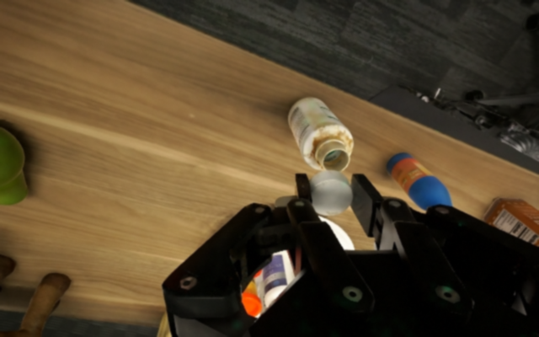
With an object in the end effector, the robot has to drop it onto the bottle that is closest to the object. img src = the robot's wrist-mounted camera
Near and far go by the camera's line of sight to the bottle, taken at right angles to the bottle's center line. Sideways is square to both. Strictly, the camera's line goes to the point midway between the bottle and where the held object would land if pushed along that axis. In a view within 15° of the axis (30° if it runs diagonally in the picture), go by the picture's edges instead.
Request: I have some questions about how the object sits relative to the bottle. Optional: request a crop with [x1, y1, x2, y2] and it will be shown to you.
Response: [250, 110, 380, 240]
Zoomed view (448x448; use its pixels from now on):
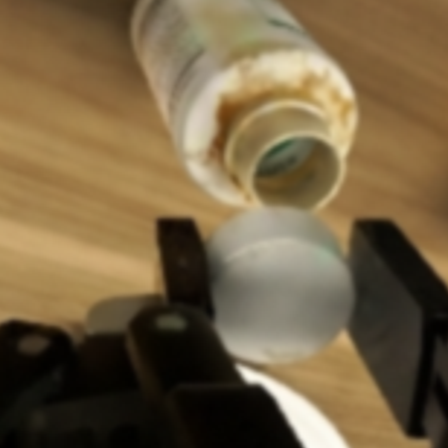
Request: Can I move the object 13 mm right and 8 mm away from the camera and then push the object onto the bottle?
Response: No. Tilt the object's rear end 4° right and 5° away from the camera, pivoting on its leading end. Then make that move, and slide it straight on.
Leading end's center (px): [267, 269]
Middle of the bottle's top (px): [296, 176]
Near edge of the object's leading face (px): [236, 213]
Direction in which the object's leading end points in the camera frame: [0.01, -0.49, 0.87]
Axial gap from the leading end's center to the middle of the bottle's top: 33 mm
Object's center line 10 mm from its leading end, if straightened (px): [283, 302]
